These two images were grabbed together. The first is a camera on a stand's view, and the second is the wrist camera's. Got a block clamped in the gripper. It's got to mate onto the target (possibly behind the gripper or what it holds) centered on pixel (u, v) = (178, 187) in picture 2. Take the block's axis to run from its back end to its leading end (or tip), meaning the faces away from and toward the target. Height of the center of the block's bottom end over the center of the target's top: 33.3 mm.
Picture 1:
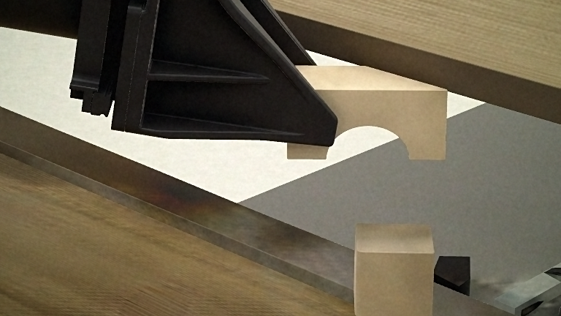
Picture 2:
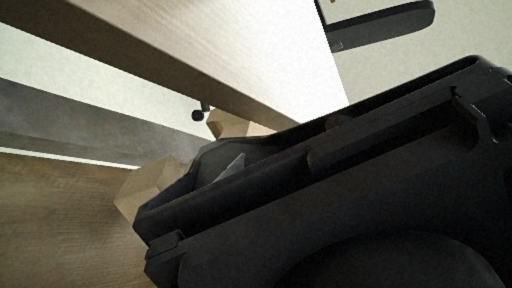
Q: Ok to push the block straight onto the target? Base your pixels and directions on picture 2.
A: No. Move the block 6 mm toward the bottom of the picture and 17 mm further from the camera. Then guide it straight on.
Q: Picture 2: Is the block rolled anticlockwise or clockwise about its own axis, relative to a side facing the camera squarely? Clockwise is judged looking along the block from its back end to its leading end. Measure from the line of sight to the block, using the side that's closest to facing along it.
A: Anticlockwise
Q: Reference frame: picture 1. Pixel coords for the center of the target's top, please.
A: (394, 237)
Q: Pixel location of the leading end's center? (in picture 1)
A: (365, 146)
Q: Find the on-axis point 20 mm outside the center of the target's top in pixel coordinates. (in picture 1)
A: (395, 190)
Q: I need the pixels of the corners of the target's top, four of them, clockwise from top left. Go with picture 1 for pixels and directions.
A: (354, 222), (430, 223), (435, 252), (355, 251)
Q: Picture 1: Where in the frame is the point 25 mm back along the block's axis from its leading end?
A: (366, 87)
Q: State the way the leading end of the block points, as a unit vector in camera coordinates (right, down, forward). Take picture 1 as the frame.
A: [0.00, 0.93, 0.37]
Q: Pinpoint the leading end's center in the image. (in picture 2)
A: (212, 163)
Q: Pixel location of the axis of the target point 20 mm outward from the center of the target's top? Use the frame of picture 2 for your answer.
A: (208, 176)
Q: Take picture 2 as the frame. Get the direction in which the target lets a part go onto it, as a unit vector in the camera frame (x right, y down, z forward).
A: [-0.88, 0.33, 0.34]
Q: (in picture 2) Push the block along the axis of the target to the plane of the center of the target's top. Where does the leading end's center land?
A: (158, 183)
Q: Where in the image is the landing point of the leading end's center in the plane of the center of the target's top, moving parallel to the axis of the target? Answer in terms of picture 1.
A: (363, 223)
